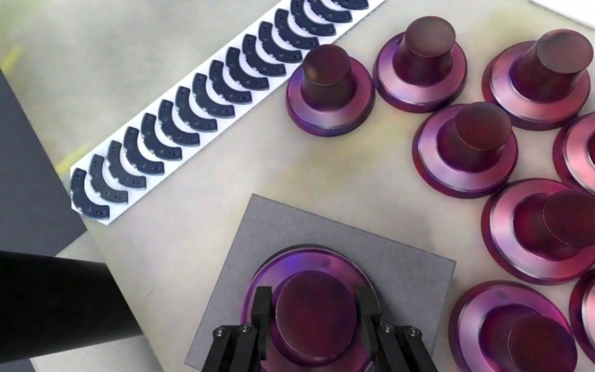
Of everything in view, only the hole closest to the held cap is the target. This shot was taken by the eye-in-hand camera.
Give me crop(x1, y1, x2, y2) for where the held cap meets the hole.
crop(190, 122, 440, 372)
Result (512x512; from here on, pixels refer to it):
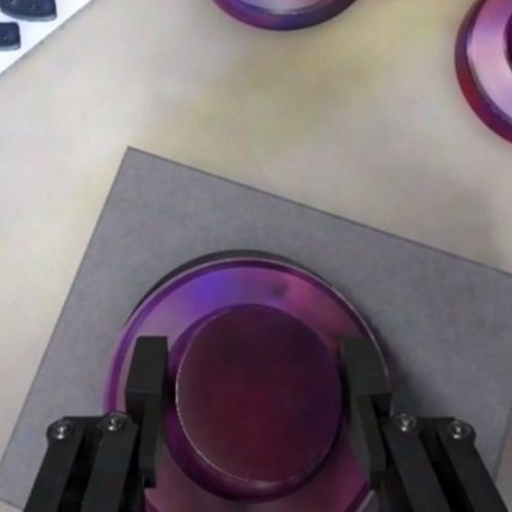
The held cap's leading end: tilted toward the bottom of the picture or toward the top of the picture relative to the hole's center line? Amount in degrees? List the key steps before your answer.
Leading end at (247, 401)
30 mm back along its center line: (254, 395)
If it were straight, that would be at (234, 409)
The difference has a component of 14.4 px toward the top of the picture
At about 4.51 px/mm, that's 14.4 / 4.51 = 3.2 mm
Its back end leans asin(3.2 / 30) = 6° that way, so its leading end points toward the bottom of the picture
Final answer: down, 6 degrees
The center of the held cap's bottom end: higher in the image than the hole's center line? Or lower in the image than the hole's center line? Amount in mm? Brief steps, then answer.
Leading end at (247, 401), hole at (240, 383)
Gap along the axis ≈ 19.8 mm
Pushed straight in, it lands at (254, 397)
Its miss has a component of 13.5 px toward the bottom of the picture
Scale that way ≈ 3.53 px/mm
Offset = 13.5 / 3.53 = 3.8 mm
Final answer: lower, 3.8 mm
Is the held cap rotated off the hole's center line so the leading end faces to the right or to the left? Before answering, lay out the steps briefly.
Leading end at (247, 401)
30 mm back along its center line: (254, 395)
If it were straight, that would be at (234, 409)
The difference has a component of 19.5 px to the right
At about 4.22 px/mm, that's 19.5 / 4.22 = 4.6 mm
Its back end leans asin(4.6 / 30) = 9° that way, so its leading end points to the left
Final answer: left
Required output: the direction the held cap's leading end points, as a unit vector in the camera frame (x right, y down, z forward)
[-0.02, 0.38, 0.92]
